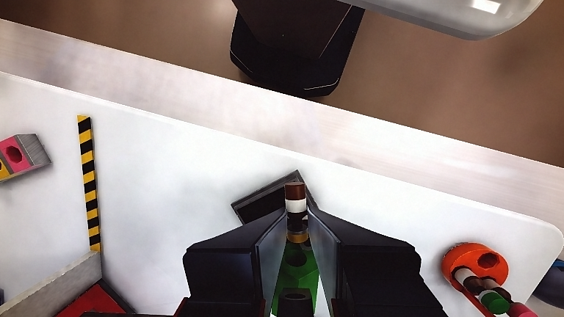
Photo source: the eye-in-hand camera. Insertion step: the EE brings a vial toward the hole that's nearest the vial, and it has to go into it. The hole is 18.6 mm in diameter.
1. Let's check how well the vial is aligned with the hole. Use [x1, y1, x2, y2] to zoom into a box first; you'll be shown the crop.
[190, 147, 360, 317]
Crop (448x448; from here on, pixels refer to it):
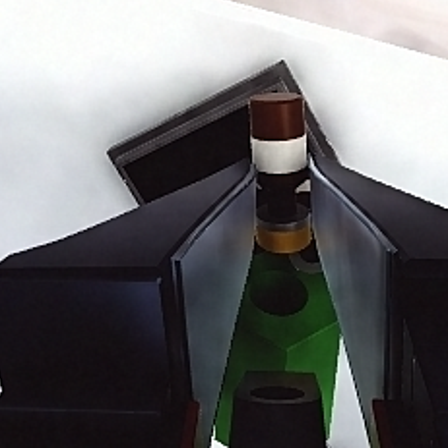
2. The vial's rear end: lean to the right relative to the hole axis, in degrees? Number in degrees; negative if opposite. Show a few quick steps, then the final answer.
Leading end at [283, 239]
30 mm back along its center line: [278, 139]
If it were straight, that would be at [291, 145]
The difference has a component of 14.1 px to the left
At about 3.51 px/mm, that's 14.1 / 3.51 = 4.0 mm
Its rear end leans asin(4.0 / 30) = 8° that way, so its leading end points to the right
=> -8
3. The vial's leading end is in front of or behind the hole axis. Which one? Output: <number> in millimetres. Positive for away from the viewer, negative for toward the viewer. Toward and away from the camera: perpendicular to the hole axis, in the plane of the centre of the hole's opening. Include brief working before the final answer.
Leading end at [283, 239], hole at [277, 291]
Gap along the axis ≈ 21.2 mm
Pushed straight in, it lands at [278, 301]
Its miss has a component of 9.9 px toward the viewer
Scale that way ≈ 2.45 px/mm
Offset = 9.9 / 2.45 = 4.0 mm
=> -4.0
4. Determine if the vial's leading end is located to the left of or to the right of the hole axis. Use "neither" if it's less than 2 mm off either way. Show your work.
Leading end at [283, 239], hole at [277, 291]
Gap along the axis ≈ 21.2 mm
Pushed straight in, it lands at [278, 301]
Its miss has a component of 1.8 px to the right
Scale that way ≈ 3.29 px/mm
Offset = 1.8 / 3.29 = 0.5 mm
=> neither
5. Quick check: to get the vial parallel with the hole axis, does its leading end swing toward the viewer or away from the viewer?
Away
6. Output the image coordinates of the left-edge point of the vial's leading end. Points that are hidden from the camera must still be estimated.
[256, 239]
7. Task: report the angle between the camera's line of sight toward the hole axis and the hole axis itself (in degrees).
49
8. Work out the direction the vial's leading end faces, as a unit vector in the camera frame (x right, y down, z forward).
[0.06, 1.00, 0.02]
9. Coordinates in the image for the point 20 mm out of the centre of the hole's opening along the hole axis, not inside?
[282, 234]
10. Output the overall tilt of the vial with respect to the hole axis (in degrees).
12
